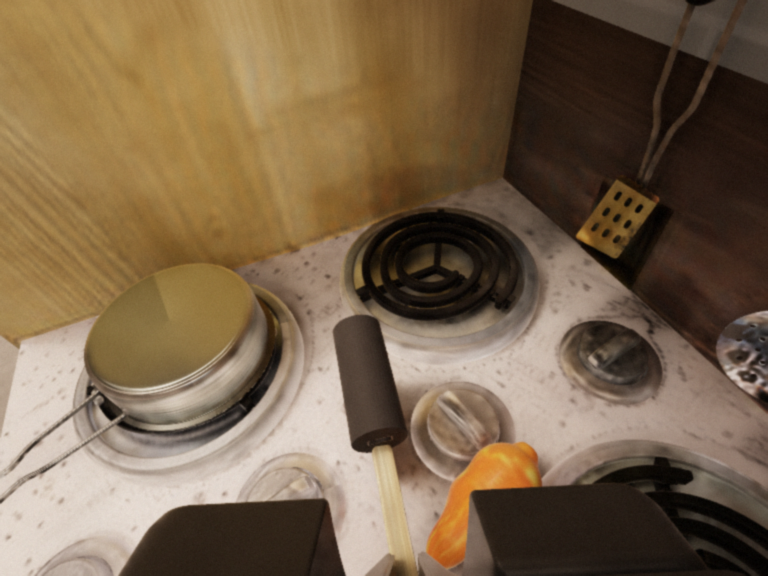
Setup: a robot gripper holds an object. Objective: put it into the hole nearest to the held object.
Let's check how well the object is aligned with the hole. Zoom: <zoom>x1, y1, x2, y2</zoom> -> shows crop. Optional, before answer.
<zoom>320, 420, 430, 530</zoom>
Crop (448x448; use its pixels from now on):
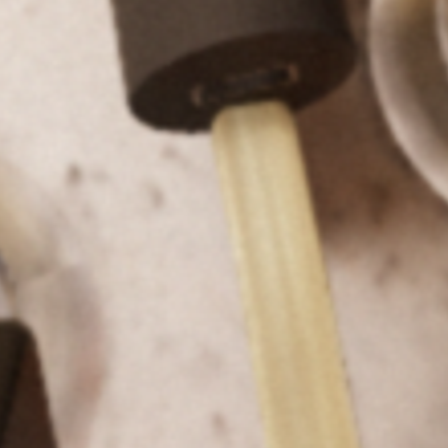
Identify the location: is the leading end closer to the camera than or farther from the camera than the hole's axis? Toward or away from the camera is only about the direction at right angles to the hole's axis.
Farther
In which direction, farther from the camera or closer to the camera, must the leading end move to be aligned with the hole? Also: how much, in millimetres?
Closer, 5.0 mm
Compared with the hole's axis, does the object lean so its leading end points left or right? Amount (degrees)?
Right, 1 degree
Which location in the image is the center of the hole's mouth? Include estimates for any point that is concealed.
(244, 84)
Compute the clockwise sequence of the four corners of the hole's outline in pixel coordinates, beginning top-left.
(196, 87), (289, 65), (292, 80), (199, 103)
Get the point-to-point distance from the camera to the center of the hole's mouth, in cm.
17.6 cm
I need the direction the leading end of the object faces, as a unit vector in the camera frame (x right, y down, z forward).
[-0.20, -0.74, 0.65]
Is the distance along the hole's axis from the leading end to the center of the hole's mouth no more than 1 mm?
Yes
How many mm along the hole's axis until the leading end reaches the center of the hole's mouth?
0.7 mm
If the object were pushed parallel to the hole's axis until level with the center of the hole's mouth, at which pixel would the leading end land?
(248, 103)
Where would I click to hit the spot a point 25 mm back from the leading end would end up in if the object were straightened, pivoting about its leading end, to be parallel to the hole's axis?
(307, 382)
